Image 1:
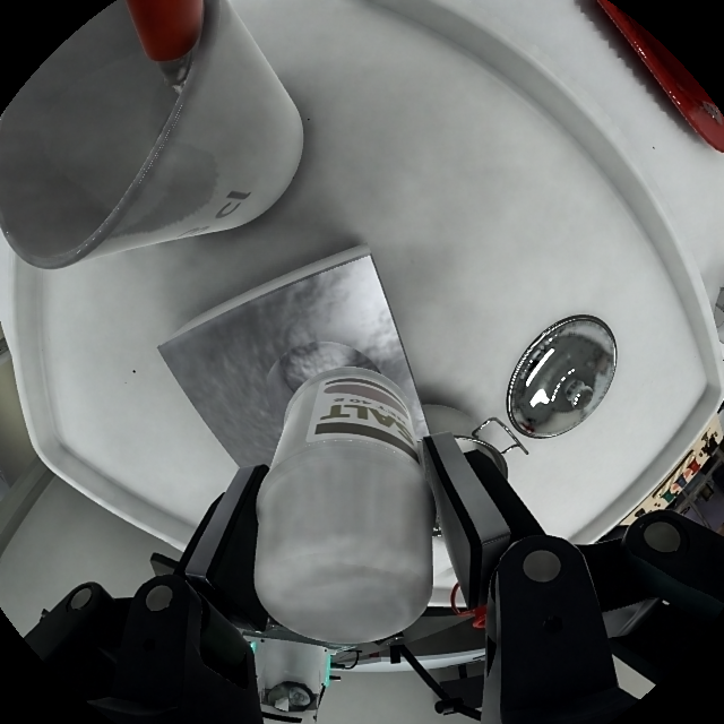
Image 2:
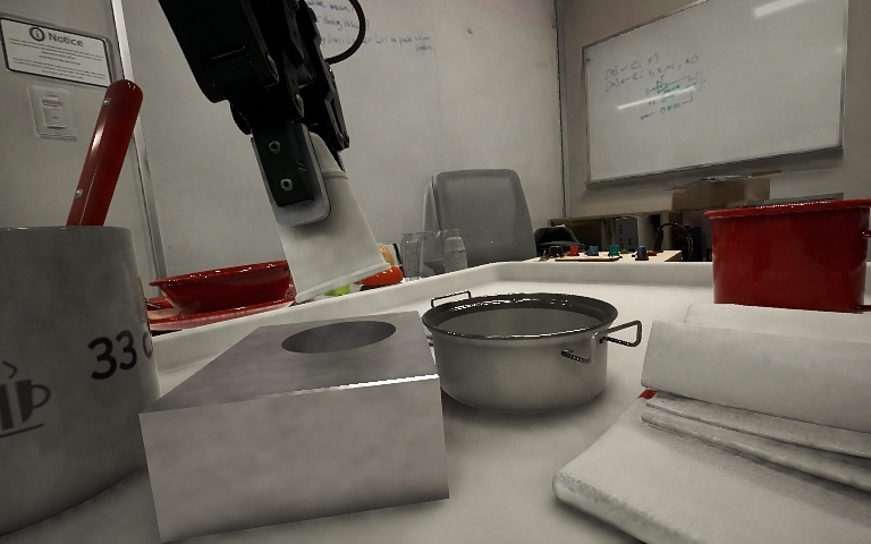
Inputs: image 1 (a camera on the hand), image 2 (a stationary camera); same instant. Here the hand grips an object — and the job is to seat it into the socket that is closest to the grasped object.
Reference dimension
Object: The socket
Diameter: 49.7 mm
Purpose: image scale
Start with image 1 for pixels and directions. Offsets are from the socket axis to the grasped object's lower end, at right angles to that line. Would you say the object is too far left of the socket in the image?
No
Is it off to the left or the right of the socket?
right
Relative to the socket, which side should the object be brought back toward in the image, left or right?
Left
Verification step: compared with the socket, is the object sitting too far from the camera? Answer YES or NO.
NO
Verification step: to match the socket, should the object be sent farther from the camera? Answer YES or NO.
YES
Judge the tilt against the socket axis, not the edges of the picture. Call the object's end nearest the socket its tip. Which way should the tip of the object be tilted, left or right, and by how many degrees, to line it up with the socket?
Left, 2 degrees
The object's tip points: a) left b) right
b
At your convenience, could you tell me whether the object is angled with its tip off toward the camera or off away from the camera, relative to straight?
Away
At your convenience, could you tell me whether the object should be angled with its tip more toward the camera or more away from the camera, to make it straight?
Toward
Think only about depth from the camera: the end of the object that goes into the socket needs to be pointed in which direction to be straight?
Toward the camera
